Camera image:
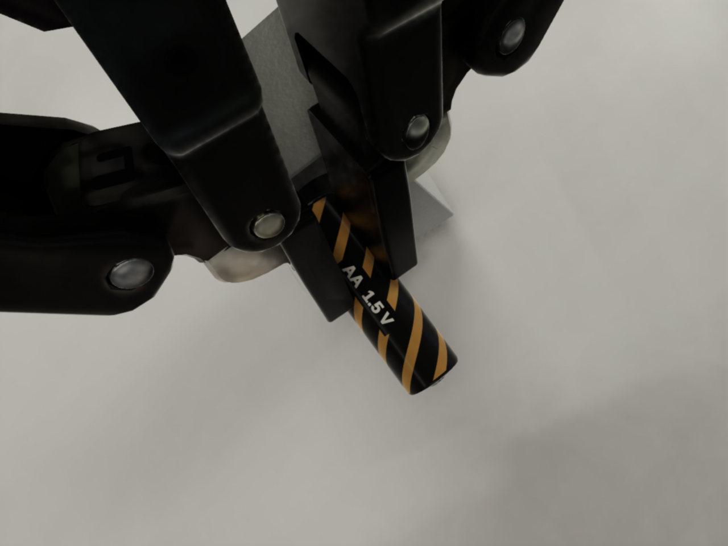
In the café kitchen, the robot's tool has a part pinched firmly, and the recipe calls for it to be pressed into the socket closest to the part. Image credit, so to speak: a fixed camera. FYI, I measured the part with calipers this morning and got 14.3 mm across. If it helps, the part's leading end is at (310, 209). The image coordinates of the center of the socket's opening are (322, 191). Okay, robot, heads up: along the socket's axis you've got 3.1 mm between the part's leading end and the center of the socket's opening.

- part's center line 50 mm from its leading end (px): (437, 381)
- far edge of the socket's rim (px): (328, 203)
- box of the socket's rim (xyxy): [291, 170, 352, 211]
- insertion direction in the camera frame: [-0.47, -0.85, 0.25]
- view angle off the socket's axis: 66°
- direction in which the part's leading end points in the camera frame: [-0.60, -0.80, 0.06]
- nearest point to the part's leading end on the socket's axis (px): (328, 201)
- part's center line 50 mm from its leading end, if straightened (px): (415, 401)
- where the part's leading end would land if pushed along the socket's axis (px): (304, 199)
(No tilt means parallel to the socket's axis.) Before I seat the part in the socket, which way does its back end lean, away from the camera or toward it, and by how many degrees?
Away from the camera, by 11 degrees.
